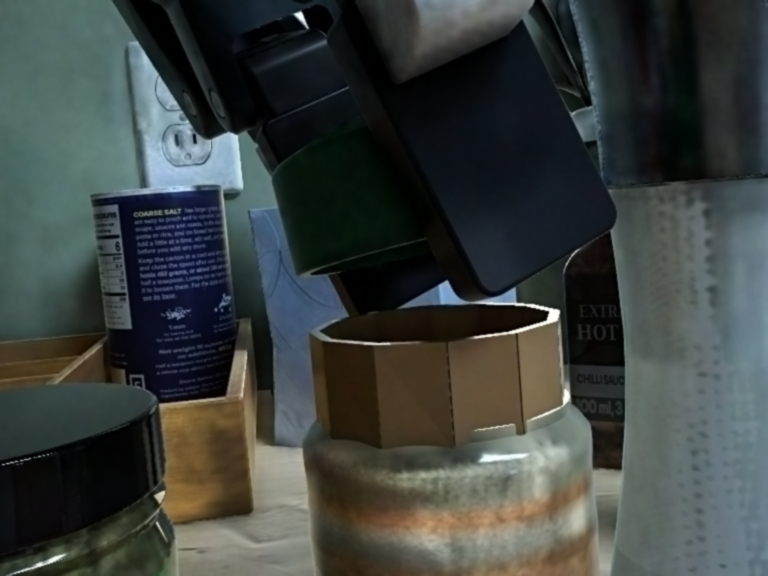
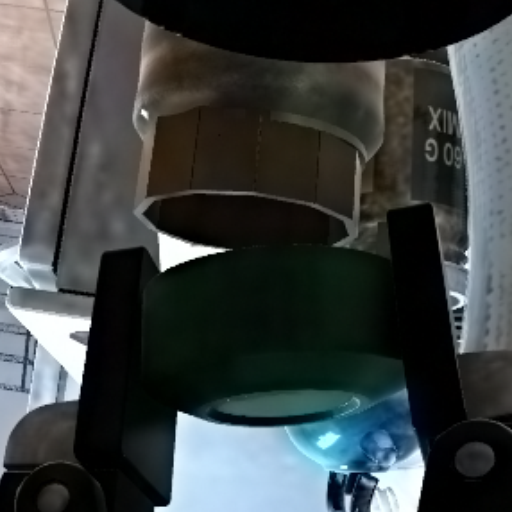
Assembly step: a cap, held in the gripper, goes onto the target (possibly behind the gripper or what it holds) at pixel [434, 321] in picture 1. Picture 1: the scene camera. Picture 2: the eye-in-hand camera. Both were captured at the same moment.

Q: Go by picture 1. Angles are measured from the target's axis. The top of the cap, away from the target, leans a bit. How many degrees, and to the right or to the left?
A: 9° to the left
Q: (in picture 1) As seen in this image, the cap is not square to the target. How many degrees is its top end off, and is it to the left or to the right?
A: 9 degrees, to the left
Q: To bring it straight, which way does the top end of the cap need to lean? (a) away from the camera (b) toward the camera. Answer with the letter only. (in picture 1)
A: b
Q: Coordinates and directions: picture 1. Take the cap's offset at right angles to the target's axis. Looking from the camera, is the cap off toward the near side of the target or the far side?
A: Far side
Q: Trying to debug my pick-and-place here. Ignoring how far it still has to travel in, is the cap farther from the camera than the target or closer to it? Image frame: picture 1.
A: Farther
